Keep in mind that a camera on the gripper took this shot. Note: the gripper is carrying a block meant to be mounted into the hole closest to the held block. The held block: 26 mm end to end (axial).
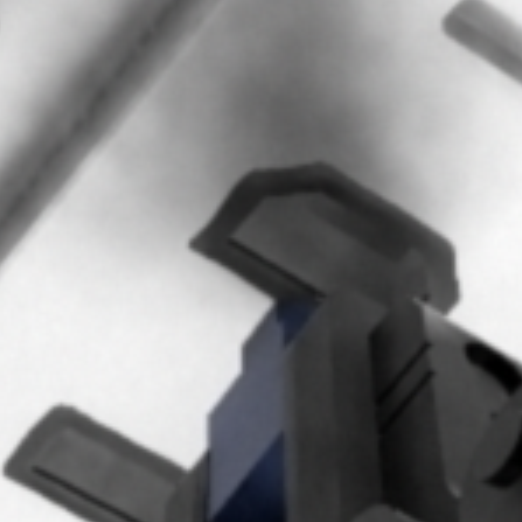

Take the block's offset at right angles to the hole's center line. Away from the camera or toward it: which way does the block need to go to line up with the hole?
toward

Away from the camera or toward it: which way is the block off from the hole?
away

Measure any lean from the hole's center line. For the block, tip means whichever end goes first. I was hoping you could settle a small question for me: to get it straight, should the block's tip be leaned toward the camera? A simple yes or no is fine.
Yes

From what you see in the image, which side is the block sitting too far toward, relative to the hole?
The right

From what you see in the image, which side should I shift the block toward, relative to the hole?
The left

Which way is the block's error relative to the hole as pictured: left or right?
Right

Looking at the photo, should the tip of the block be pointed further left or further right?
It should be pointed further right.

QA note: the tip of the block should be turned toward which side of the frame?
Right

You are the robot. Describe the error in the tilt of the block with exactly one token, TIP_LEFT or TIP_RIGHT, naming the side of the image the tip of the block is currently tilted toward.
TIP_LEFT
